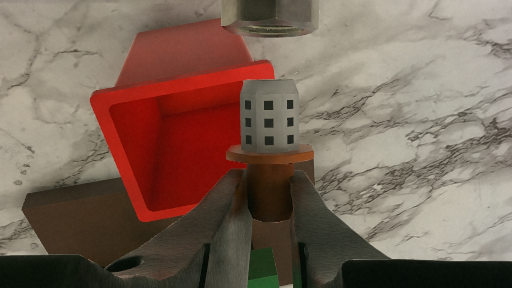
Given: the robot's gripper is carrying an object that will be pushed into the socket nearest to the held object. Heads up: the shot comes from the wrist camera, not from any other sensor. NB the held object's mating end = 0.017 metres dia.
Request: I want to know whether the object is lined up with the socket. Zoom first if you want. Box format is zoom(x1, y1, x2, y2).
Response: zoom(110, 8, 390, 288)
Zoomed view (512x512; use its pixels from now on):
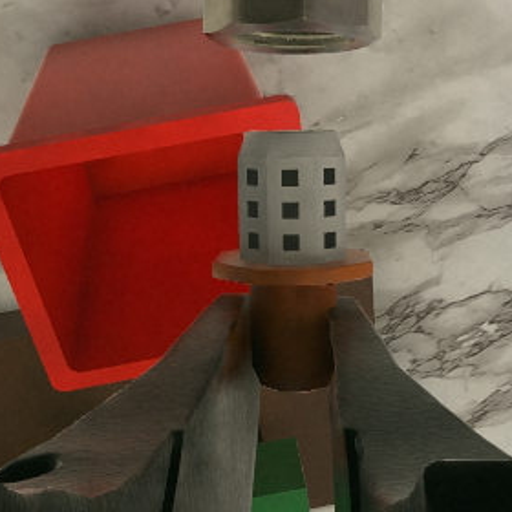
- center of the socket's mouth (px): (292, 42)
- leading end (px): (291, 130)
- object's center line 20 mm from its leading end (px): (293, 253)
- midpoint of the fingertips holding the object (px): (293, 286)
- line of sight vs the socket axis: 81°
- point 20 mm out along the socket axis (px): (290, 171)
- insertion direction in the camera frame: [0.01, -1.00, -0.08]
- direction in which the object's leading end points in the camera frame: [-0.02, -0.99, -0.15]

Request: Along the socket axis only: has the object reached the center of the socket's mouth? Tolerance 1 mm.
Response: no
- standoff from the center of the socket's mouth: 13.4 mm
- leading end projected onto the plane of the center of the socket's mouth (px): (292, 46)

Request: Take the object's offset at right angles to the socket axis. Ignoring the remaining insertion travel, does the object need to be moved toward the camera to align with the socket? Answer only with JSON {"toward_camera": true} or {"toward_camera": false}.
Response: {"toward_camera": true}

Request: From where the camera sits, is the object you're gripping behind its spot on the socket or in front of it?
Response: Behind

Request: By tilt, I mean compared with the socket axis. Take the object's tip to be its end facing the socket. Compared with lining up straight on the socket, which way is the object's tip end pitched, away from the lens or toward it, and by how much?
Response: Toward the lens, 4°

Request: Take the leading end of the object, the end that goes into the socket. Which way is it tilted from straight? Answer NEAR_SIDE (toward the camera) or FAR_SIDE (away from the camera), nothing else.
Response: NEAR_SIDE
